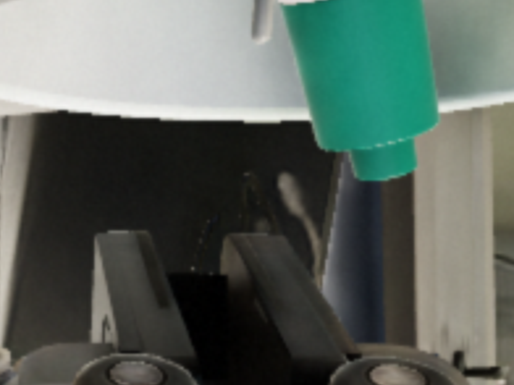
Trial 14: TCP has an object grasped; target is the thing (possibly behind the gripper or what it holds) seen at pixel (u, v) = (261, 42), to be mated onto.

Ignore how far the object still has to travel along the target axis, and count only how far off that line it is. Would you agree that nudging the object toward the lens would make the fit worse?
Yes
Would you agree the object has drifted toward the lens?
Yes
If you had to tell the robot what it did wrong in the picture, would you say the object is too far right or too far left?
I'd say it's too far left.
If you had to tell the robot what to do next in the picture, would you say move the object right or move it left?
I'd say move it right.
